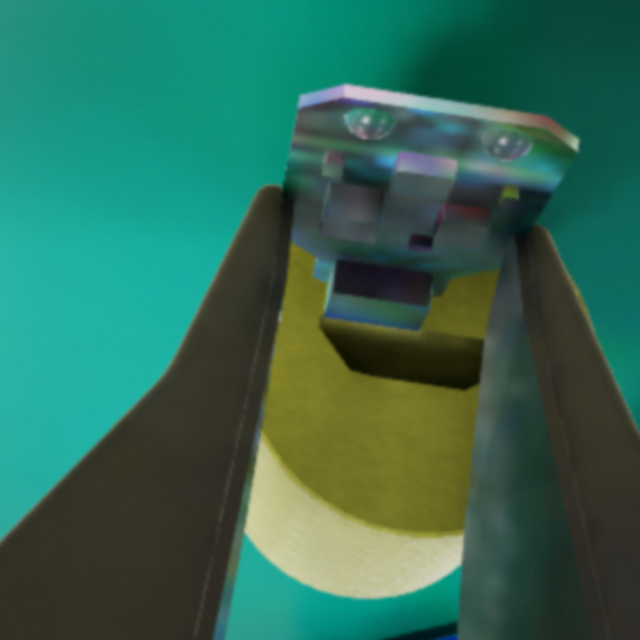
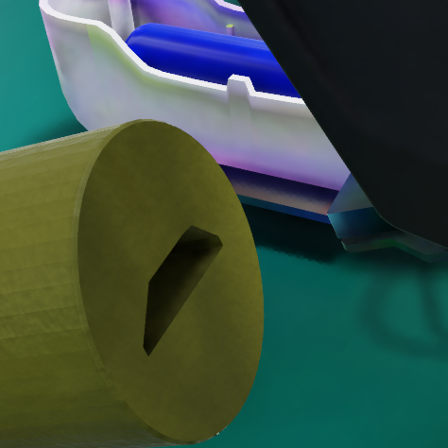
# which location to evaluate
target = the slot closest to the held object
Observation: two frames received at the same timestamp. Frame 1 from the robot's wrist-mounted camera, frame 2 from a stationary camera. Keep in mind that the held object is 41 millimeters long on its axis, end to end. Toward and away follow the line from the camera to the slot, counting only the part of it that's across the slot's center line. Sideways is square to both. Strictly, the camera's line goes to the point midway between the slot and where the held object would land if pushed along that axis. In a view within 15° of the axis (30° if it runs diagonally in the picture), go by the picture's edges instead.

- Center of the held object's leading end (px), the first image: (373, 302)
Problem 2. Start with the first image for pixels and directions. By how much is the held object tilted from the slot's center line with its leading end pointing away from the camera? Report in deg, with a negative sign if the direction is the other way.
0
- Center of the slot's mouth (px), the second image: (176, 278)
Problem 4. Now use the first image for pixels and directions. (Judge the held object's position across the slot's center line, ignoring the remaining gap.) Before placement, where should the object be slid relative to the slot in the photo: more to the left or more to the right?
It should be slid more to the right.
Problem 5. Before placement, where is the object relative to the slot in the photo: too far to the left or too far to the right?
It's too far to the left.
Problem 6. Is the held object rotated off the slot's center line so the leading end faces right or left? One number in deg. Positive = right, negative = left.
1
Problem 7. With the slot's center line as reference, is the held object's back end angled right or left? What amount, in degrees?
Left, 1 degree
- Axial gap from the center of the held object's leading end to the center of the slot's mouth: 19.1 mm
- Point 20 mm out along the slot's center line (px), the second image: (336, 254)
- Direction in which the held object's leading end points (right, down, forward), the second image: [-0.71, 0.17, 0.68]
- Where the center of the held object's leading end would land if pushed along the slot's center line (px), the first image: (350, 356)
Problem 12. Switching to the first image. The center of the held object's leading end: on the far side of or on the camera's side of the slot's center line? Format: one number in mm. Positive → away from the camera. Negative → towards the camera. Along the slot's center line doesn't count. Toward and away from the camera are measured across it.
-3.6
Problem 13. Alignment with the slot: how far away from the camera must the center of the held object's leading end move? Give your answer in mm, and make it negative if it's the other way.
3.6
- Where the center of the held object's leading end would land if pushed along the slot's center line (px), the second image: (197, 234)
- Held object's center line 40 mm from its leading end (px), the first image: (442, 130)
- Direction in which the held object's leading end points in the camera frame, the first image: [-0.09, 0.31, 0.95]
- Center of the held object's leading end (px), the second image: (346, 208)
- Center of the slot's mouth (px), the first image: (422, 356)
